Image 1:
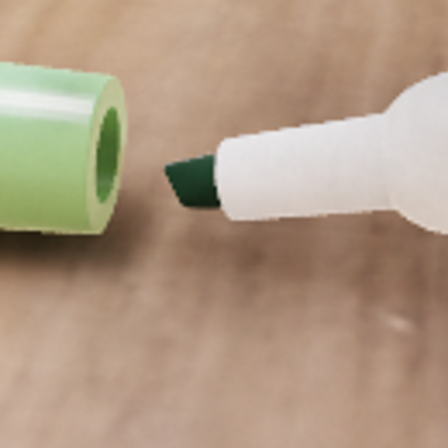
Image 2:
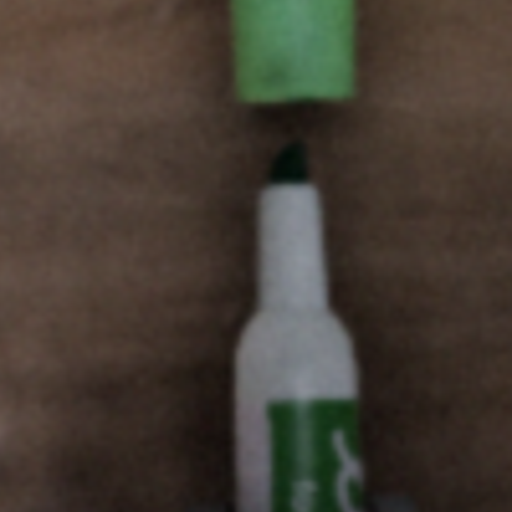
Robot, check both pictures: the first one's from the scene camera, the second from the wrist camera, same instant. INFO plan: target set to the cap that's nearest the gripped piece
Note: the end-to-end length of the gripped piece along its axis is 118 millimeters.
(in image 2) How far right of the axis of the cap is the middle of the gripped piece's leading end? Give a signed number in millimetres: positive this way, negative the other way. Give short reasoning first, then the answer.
Leading end at (293, 141), cap at (296, 100)
Gap along the axis ≈ 5.6 mm
Pushed straight in, it lands at (291, 100)
Its miss has a component of 4.6 px left
Scale that way ≈ 7.47 px/mm
Offset = 4.6 / 7.47 = 0.6 mm
Final answer: -0.6

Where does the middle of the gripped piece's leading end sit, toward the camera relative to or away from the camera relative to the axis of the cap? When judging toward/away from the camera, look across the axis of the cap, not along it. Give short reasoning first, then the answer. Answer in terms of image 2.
Image 2: leading end at (293, 141), cap at (296, 100)
Image 1: leading end at (162, 179), cap at (107, 155)
Let g be the gap along the axis, d the offset away from image 2's camera, and s the offset to the right in image 2
s ≈ -0.6 mm
In image 2 it looks 5.6 mm out along the axis: 1.0 g + 0.02 d = 5.6
In image 1 it looks 1.9 mm across the axis (down is positive): 0.82 d - 0.57 s = 1.9
Solving: g = 5.6 mm, d = 1.9 mm
Final answer: Away

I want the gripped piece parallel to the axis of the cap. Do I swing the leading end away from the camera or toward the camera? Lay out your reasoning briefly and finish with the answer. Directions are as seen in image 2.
If it were straight, the gripped piece would be seen about 91° from end-on
It's seen about 77° from end-on
Its back end leans 91 - 77 = 14° toward the camera, so its leading end points away from the camera
Final answer: Toward

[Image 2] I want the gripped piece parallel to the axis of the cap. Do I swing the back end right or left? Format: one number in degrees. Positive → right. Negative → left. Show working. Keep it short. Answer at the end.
Leading end at (293, 141)
30 mm back along its center line: (301, 362)
If it were straight, that would be at (300, 358)
The difference has a component of 0.4 px right
At about 7.37 px/mm, that's 0.4 / 7.37 = 0.1 mm
Its back end leans asin(0.1 / 30) = 0° that way
Final answer: 0
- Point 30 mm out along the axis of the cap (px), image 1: (410, 182)
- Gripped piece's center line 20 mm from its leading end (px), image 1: (360, 156)
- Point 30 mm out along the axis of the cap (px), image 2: (303, 321)
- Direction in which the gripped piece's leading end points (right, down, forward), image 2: [-0.04, -1.00, 0.00]
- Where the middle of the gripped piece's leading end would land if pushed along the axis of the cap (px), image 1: (106, 174)

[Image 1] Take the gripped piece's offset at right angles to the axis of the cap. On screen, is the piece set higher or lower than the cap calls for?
lower

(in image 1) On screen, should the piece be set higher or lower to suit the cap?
higher
